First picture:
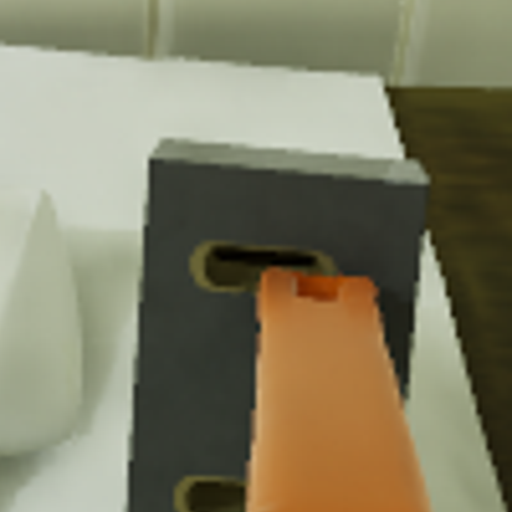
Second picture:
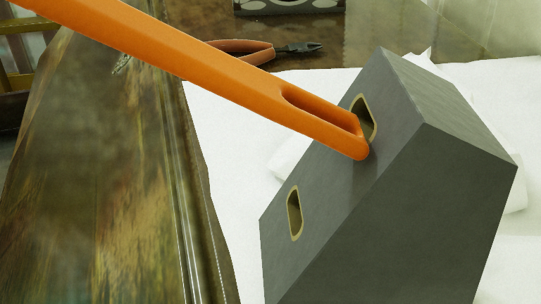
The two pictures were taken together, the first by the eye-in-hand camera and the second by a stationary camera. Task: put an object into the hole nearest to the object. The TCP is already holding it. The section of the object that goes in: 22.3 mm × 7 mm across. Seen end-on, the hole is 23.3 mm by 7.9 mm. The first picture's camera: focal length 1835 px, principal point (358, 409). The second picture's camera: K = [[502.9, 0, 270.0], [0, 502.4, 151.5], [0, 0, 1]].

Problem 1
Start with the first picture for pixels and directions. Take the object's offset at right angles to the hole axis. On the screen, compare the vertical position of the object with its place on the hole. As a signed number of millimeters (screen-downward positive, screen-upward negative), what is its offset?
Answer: +3 mm

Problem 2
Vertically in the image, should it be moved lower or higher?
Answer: Higher

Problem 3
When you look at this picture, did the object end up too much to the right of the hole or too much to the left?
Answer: right

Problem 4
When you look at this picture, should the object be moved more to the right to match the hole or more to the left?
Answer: left

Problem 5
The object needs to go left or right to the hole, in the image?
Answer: Left
